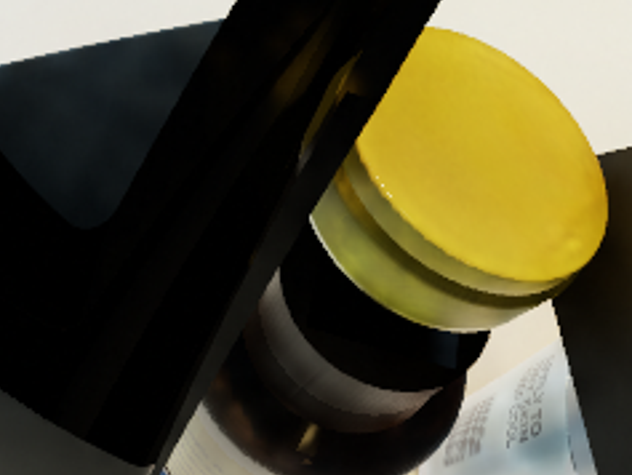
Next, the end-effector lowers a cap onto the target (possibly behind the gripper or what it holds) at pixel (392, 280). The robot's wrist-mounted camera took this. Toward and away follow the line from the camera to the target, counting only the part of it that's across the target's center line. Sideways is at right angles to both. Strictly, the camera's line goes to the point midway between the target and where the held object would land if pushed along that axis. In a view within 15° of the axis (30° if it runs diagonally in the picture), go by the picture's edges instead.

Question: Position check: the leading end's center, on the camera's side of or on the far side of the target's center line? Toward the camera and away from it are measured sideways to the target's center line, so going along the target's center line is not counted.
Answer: Far side
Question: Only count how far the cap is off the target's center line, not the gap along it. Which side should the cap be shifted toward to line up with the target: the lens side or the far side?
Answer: the lens side
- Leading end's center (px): (436, 196)
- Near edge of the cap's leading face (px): (356, 285)
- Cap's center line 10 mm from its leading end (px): (474, 156)
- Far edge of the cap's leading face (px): (493, 131)
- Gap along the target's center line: 7 mm
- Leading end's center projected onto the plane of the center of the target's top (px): (414, 222)
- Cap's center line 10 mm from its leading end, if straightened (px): (470, 154)
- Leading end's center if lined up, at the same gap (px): (415, 256)
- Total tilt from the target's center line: 3 degrees
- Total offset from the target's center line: 11 mm
